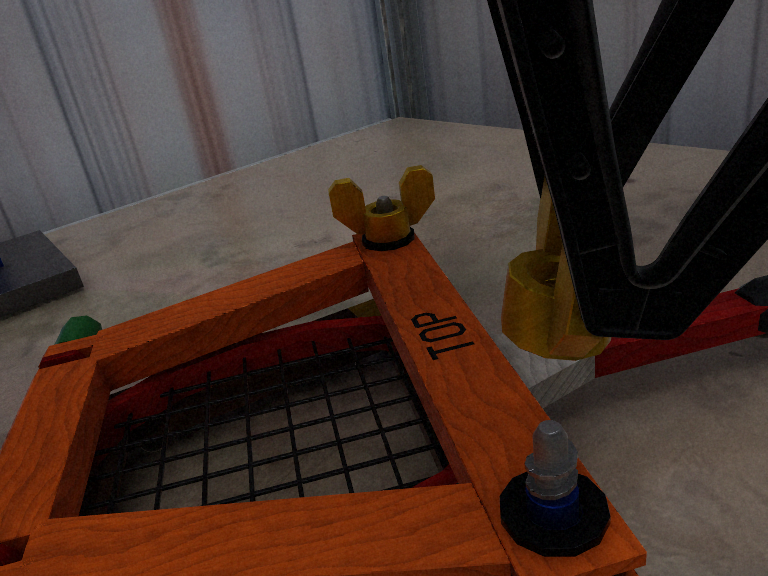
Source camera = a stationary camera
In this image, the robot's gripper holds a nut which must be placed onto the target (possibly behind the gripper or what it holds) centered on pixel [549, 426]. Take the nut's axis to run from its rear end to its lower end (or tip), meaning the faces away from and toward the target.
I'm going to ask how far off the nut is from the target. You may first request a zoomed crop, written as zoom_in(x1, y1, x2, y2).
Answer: zoom_in(440, 210, 730, 500)
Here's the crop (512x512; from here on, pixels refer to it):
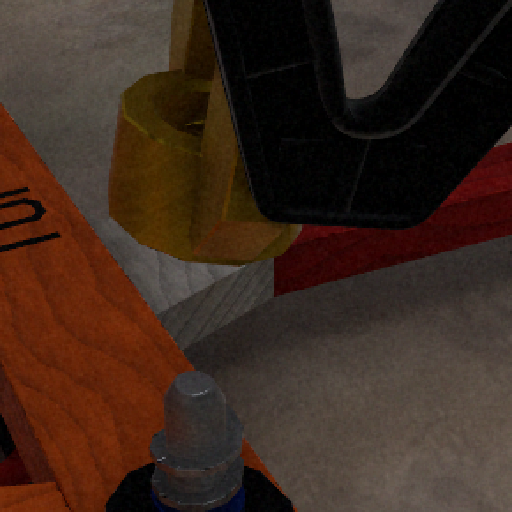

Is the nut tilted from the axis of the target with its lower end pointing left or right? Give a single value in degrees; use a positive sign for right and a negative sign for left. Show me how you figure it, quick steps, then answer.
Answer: Lower end at [201, 213]
10 mm back along its center line: [214, 140]
If it were straight, that would be at [198, 139]
The difference has a component of 15.8 px right
At about 8.98 px/mm, that's 15.8 / 8.98 = 1.8 mm
Its rear end leans asin(1.8 / 10) = 10° that way, so its lower end points left
Answer: -10
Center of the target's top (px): [193, 382]
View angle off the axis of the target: 50°
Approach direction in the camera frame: [0.15, 0.88, 0.44]
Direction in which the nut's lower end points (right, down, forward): [-0.03, 0.87, 0.48]
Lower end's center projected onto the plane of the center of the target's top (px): [206, 387]
